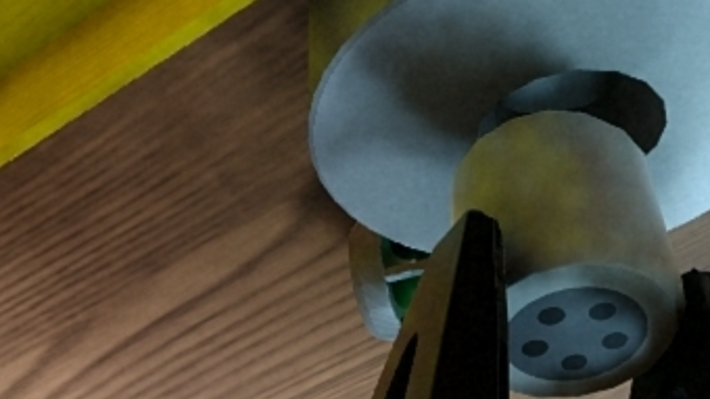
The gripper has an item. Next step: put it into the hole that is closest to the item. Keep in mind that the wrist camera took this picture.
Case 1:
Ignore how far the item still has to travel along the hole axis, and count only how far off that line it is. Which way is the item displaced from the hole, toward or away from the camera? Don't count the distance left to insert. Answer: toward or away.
toward

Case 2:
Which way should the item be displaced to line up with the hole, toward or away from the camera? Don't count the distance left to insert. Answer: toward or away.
away

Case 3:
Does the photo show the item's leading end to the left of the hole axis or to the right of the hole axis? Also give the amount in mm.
5.2 mm left

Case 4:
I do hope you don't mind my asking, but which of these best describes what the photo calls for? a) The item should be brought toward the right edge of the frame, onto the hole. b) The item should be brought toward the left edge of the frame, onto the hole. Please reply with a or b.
a

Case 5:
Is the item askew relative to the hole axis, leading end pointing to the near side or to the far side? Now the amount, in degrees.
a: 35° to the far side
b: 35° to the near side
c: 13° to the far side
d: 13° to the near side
c

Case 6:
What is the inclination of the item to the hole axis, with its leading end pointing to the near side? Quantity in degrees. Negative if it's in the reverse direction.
-13

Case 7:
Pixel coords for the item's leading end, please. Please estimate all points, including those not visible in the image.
[549, 180]

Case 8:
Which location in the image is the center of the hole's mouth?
[572, 134]

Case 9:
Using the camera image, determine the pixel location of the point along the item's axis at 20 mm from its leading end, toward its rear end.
[565, 277]

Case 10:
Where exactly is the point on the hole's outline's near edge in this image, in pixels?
[561, 71]

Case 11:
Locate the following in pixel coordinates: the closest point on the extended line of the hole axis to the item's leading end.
[585, 189]

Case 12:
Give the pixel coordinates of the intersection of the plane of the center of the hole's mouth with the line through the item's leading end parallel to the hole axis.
[538, 124]
